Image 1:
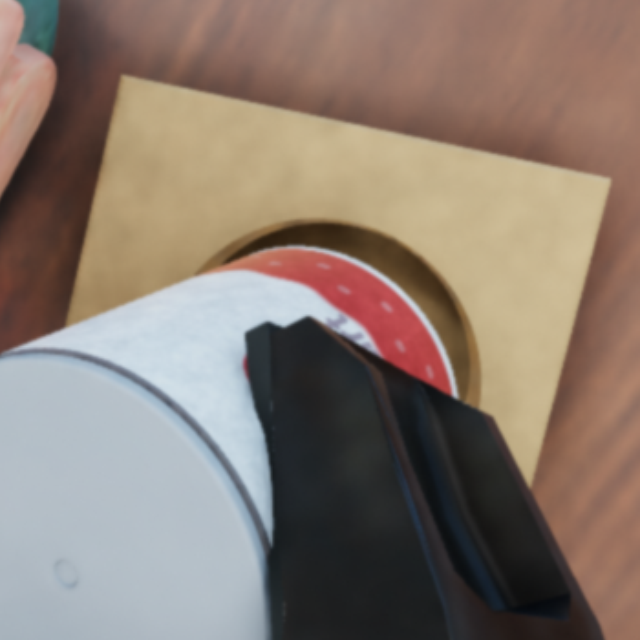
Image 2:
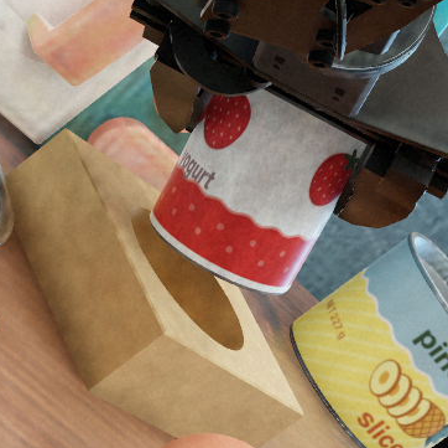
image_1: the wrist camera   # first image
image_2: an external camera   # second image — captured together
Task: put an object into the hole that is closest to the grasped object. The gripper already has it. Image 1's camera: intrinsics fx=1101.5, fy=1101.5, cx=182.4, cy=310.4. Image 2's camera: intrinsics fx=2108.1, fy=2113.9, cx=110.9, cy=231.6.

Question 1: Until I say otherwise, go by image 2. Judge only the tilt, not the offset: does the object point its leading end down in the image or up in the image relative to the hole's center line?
down
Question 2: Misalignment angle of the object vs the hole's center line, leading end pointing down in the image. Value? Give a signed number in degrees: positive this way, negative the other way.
23
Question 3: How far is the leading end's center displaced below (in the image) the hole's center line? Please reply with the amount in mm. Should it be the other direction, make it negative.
-0.4
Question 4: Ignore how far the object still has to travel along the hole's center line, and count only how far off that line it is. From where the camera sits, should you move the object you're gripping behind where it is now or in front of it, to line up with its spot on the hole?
Behind
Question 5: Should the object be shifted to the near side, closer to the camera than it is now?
No
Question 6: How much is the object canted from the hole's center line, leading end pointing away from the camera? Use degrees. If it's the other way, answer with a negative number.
3
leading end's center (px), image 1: (310, 395)
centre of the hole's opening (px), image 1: (314, 380)
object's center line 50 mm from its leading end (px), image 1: (119, 534)
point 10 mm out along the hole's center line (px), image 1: (311, 387)
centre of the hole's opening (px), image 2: (188, 278)
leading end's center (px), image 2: (217, 253)
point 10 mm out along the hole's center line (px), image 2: (215, 257)
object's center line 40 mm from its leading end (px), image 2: (285, 130)
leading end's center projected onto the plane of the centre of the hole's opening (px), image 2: (186, 277)
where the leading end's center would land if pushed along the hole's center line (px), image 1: (314, 386)
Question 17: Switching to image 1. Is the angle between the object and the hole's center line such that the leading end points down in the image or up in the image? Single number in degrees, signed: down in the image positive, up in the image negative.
-11
